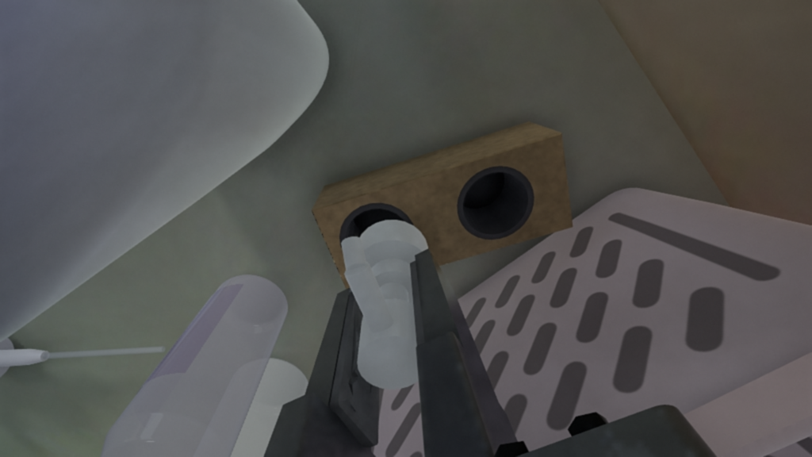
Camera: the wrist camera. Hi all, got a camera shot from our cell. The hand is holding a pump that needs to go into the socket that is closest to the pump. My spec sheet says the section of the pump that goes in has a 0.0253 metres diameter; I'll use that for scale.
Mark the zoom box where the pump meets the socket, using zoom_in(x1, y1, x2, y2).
zoom_in(290, 160, 550, 420)
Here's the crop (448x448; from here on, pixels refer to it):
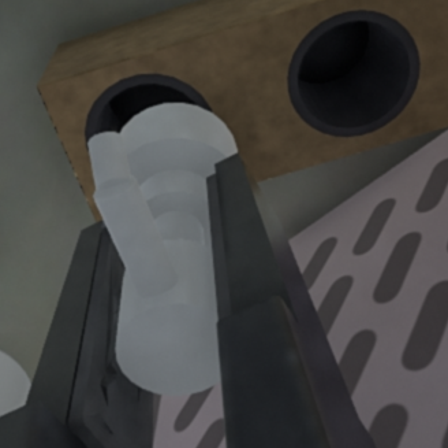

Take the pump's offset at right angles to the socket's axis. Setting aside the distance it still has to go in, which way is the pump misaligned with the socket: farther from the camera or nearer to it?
Nearer

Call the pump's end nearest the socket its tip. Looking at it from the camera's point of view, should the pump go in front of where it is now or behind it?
behind

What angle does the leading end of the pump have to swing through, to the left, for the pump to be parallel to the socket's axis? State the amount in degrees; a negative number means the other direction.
1
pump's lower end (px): (175, 158)
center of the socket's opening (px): (151, 137)
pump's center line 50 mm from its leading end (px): (173, 338)
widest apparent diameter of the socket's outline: 113 px
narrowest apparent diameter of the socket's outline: 103 px
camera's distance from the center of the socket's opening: 14.7 cm

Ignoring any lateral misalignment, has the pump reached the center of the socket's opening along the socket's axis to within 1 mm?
no
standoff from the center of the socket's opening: 23 mm
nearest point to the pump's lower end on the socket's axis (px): (150, 185)
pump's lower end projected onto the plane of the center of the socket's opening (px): (173, 113)
